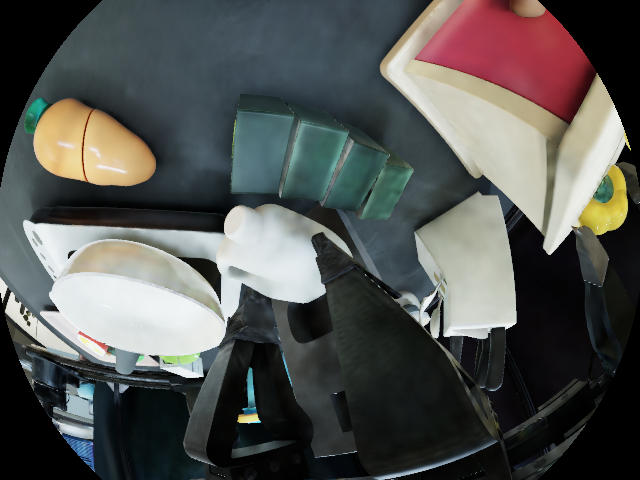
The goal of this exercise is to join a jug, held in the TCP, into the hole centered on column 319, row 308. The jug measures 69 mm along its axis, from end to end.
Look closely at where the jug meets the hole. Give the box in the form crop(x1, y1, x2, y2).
crop(200, 160, 410, 370)
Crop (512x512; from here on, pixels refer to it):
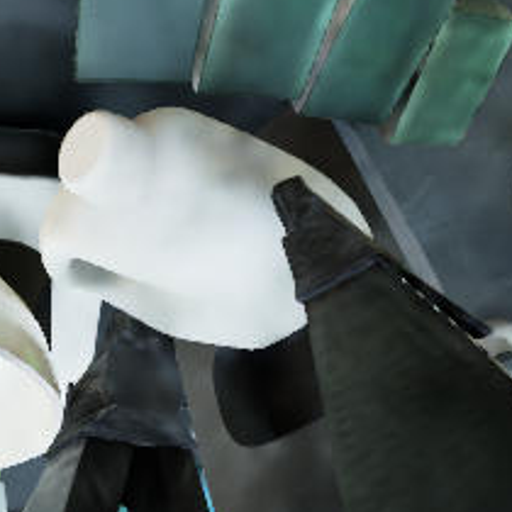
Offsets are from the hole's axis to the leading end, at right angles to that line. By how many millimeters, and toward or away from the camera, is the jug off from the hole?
8 mm away from the camera.
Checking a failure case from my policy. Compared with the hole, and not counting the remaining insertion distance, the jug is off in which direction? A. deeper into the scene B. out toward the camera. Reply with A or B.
A
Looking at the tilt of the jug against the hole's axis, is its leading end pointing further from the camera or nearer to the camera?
further
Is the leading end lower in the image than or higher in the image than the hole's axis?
higher
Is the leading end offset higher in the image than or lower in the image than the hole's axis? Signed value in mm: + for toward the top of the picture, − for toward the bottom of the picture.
20
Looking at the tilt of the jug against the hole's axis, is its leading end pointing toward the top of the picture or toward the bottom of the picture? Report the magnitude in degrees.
6° up
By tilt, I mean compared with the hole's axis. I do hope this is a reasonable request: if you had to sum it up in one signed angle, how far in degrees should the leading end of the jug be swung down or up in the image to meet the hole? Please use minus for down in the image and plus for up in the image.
-6°
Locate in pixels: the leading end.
(292, 269)
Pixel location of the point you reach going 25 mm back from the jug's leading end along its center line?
(231, 246)
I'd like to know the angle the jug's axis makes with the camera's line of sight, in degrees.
31
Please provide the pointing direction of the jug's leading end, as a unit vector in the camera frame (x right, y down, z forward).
[0.48, 0.29, 0.83]
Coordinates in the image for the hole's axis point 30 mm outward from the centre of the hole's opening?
(200, 332)
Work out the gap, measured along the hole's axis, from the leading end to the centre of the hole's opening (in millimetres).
3
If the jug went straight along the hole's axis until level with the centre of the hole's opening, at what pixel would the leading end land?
(300, 274)
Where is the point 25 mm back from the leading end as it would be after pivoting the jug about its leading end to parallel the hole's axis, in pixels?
(223, 229)
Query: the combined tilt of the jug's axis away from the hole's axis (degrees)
10
